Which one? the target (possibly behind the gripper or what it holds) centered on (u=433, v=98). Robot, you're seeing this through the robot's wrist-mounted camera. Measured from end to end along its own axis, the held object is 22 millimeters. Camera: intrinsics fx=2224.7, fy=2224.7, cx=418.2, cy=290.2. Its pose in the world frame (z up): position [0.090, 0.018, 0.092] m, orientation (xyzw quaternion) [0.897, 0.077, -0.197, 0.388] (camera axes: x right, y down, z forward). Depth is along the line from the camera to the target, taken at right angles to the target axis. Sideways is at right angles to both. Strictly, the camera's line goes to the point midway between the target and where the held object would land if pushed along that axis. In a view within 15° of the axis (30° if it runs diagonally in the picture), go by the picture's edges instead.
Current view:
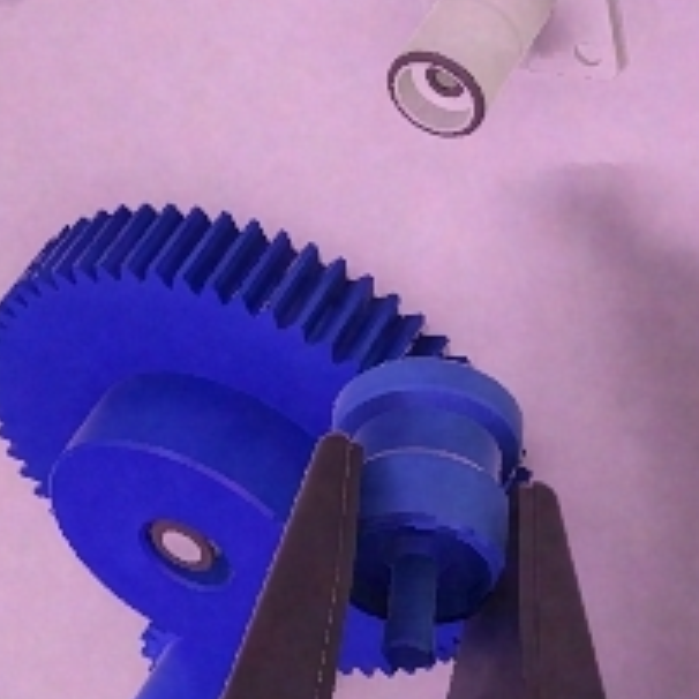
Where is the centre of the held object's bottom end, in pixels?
[428, 416]
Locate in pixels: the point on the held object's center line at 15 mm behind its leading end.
[414, 573]
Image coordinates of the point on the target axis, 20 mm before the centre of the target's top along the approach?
[321, 267]
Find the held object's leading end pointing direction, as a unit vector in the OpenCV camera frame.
[0.07, -0.72, 0.69]
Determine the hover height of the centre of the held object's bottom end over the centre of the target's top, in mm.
17
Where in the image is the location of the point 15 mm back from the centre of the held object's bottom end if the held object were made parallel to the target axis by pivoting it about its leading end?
[345, 560]
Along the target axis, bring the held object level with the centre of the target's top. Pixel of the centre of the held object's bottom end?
[515, 269]
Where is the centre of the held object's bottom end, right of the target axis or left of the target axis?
Right
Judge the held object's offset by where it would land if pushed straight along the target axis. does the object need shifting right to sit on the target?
no
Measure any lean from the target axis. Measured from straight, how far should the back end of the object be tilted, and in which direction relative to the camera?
8°, away from the camera
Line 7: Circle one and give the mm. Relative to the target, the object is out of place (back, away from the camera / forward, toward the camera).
Back, away from the camera, 12 mm
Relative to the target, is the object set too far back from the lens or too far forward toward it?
Too far back from the lens, 12 mm.
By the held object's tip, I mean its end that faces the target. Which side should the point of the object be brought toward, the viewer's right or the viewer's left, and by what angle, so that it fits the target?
The viewer's right, 19°
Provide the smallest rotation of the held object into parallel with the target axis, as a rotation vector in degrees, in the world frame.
[0, -20, 0]
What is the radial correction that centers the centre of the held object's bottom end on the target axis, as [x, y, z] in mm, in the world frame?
[-7.1, 16.3, 0.0]
